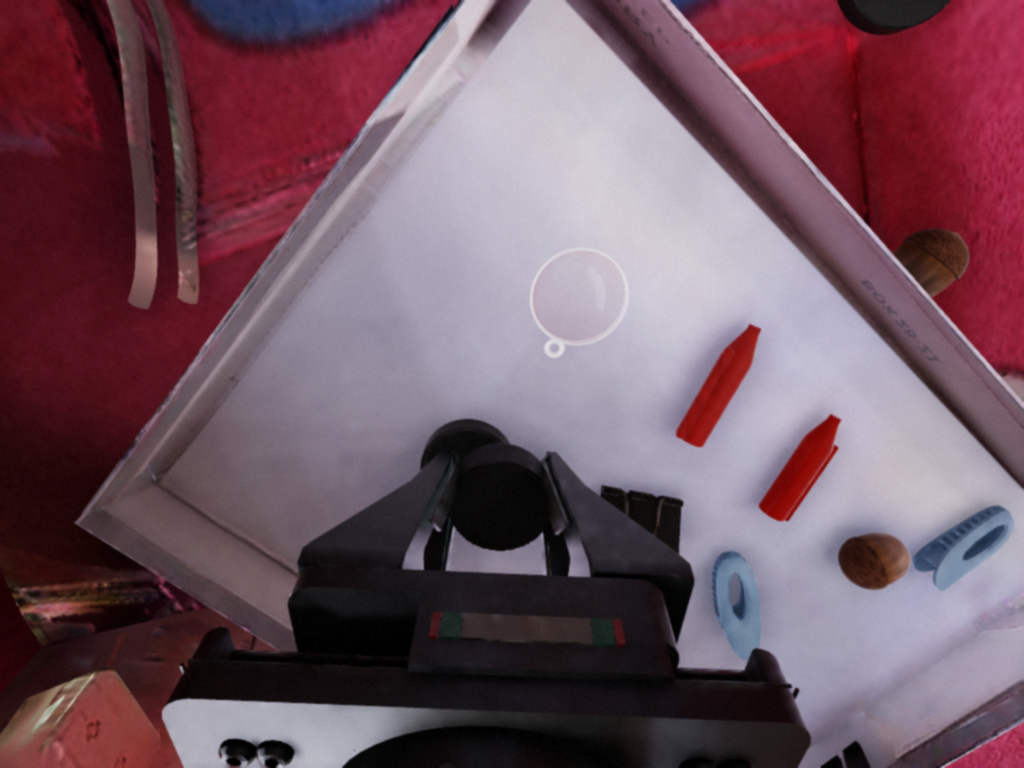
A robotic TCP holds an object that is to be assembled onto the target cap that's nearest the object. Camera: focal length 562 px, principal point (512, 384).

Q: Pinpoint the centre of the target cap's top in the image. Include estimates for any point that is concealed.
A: (467, 470)
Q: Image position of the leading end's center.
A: (500, 486)
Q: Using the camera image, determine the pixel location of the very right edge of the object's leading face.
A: (549, 490)
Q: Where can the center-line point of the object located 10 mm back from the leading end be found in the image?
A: (500, 503)
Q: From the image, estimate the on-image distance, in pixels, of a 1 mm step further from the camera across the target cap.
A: 2.7
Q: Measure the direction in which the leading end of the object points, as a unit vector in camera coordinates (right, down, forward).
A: [0.00, -0.33, 0.94]
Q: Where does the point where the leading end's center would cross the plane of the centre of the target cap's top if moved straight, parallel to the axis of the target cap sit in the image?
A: (501, 476)
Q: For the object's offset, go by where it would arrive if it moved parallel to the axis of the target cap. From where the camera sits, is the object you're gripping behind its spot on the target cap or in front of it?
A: Behind
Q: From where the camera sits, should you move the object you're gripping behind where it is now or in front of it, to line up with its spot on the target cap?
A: In front
